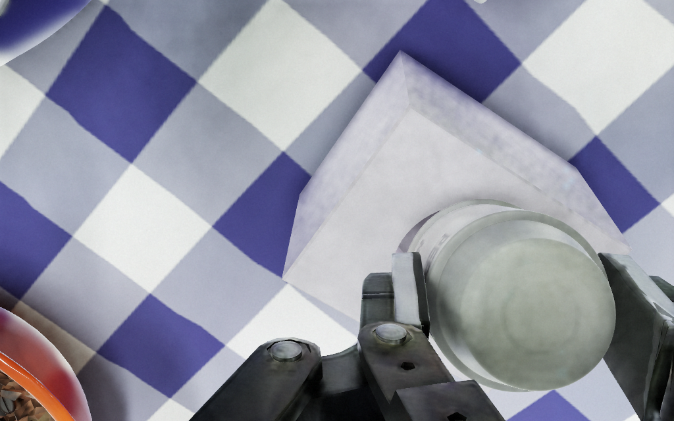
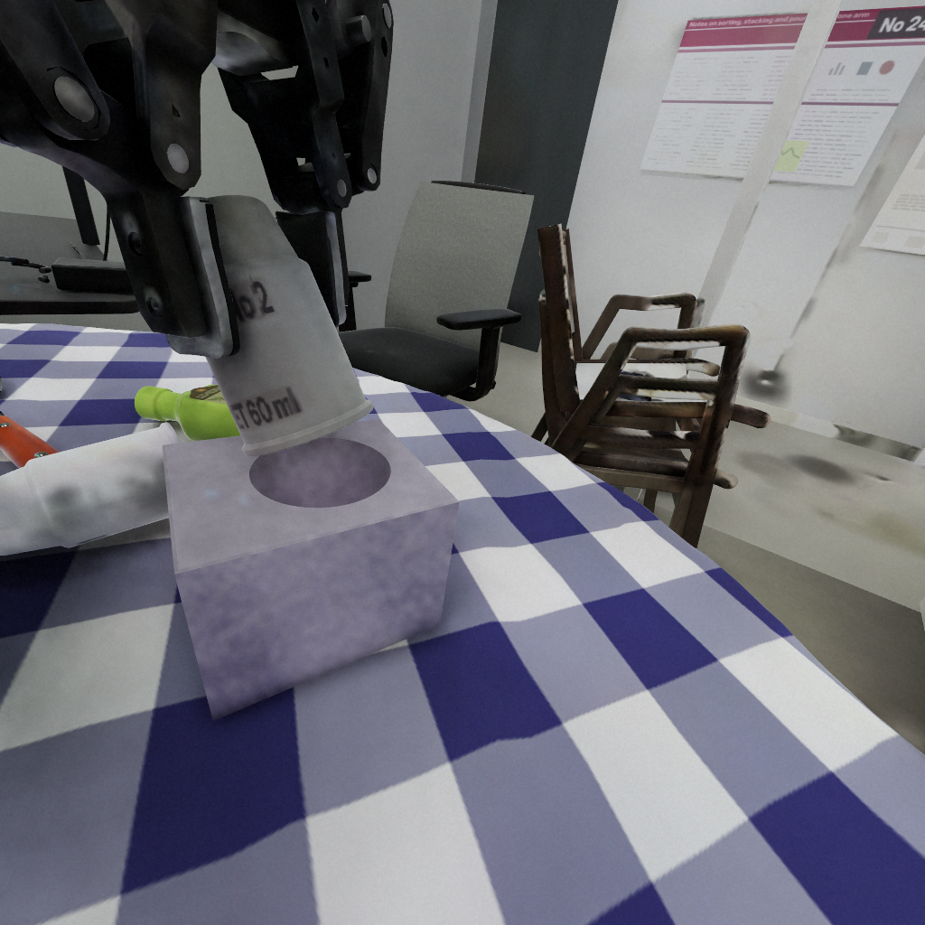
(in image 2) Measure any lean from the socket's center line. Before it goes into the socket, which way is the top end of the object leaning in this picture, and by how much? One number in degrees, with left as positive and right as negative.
20.5°
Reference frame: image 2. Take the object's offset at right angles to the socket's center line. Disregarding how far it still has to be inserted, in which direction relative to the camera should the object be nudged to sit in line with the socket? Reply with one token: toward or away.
toward
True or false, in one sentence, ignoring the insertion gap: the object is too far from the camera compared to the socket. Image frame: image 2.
True, it is too far from the camera.
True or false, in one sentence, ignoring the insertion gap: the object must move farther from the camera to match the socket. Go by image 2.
False, it must not move farther from the camera.
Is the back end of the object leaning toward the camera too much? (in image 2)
No
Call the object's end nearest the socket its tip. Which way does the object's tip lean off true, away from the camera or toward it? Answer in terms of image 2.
Toward
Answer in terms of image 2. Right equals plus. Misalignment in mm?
-3.5 mm
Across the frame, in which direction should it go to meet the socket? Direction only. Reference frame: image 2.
right
